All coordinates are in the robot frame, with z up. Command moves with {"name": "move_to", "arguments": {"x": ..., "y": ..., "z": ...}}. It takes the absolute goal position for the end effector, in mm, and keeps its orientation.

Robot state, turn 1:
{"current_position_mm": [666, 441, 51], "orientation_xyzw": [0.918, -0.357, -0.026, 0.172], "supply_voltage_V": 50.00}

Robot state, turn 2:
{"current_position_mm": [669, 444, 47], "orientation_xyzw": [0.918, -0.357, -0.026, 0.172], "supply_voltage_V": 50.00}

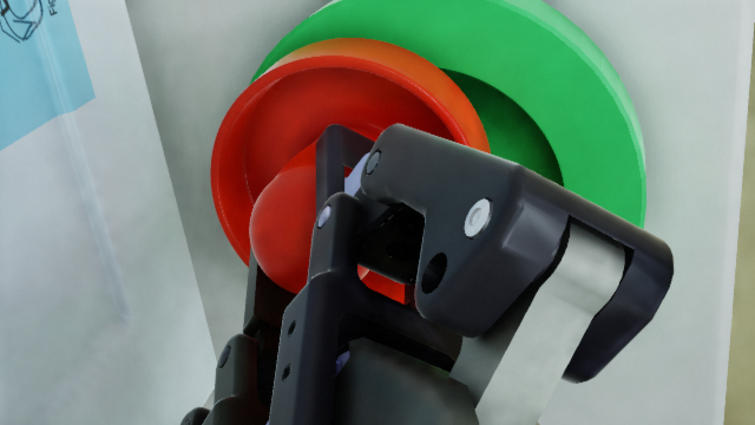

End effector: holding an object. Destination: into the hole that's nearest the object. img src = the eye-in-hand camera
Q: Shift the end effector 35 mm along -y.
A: {"name": "move_to", "arguments": {"x": 669, "y": 409, "z": 47}}
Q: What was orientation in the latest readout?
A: [0.918, -0.357, -0.026, 0.172]
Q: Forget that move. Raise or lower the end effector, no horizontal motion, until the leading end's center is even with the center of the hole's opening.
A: {"name": "move_to", "arguments": {"x": 669, "y": 444, "z": 44}}
